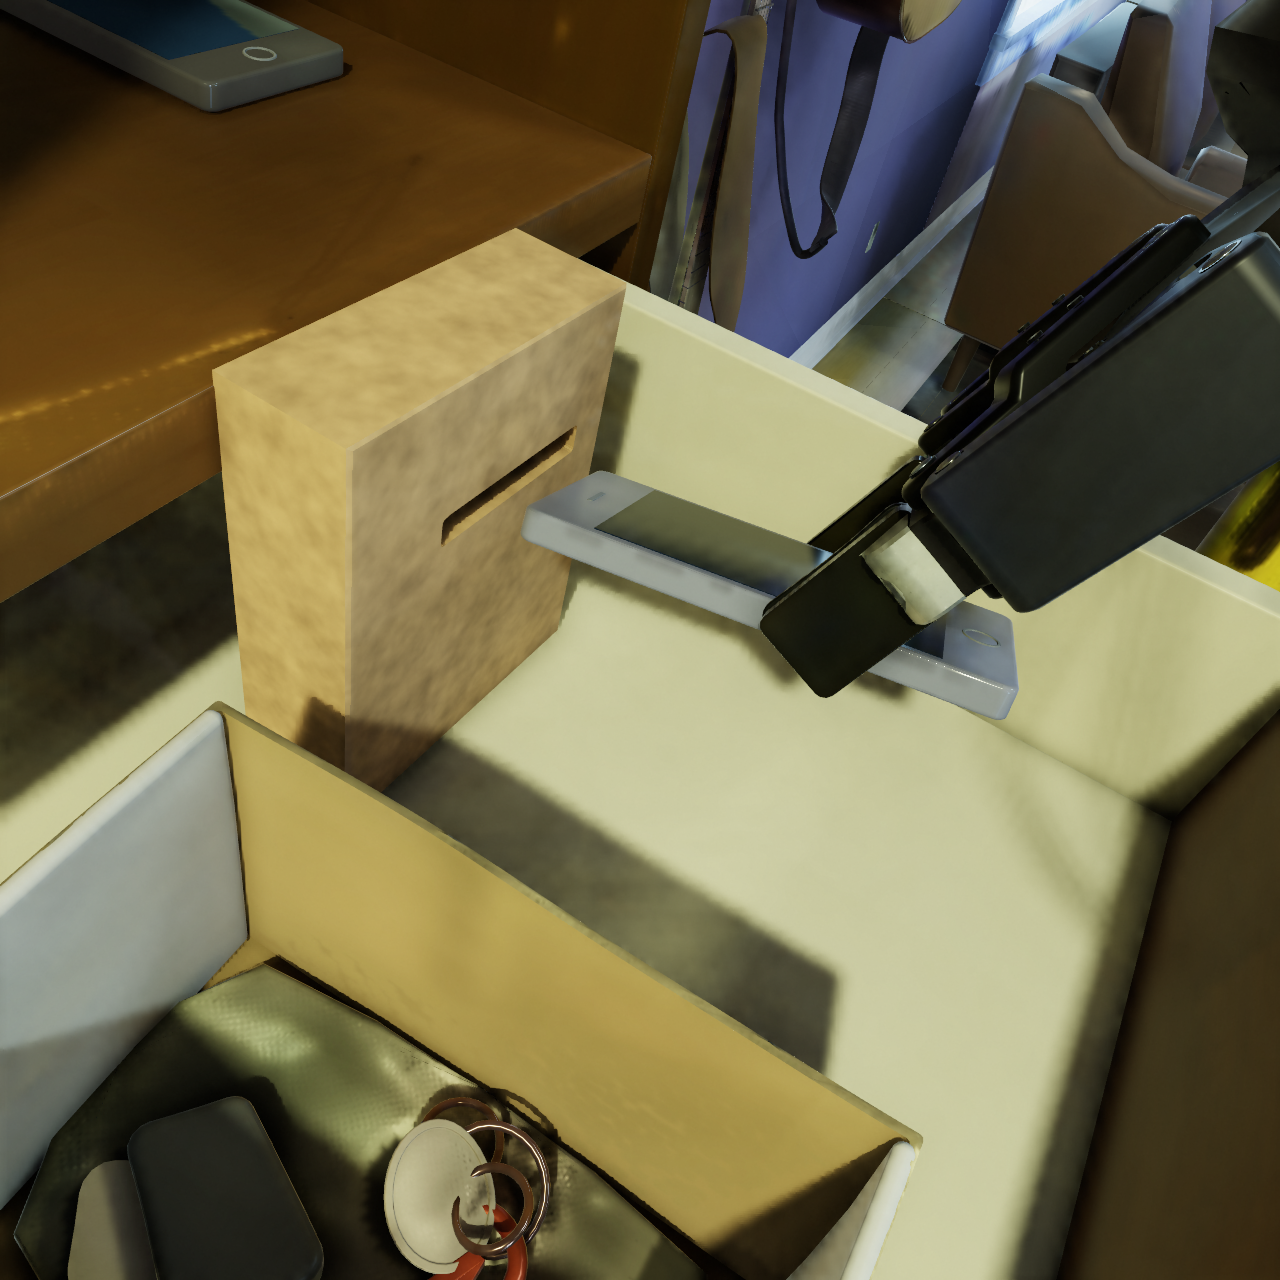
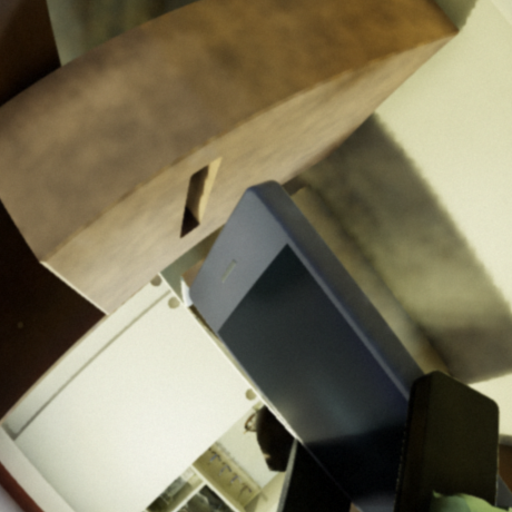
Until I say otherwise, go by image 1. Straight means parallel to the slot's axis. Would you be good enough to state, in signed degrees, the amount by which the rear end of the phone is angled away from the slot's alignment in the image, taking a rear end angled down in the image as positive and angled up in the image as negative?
-9°
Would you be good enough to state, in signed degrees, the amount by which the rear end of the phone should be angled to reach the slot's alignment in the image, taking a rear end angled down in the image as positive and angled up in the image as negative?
+9°
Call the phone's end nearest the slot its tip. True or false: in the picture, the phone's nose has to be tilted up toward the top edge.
True
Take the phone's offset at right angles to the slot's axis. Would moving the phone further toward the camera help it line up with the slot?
Yes
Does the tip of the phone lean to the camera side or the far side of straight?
It leans to the camera side, by 5°.
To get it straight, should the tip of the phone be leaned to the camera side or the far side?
Lean it 5° to the far side.
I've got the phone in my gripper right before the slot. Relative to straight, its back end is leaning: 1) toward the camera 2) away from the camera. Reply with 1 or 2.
2
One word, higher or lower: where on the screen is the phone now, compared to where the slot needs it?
higher
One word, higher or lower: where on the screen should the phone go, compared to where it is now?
lower
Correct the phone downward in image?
Yes
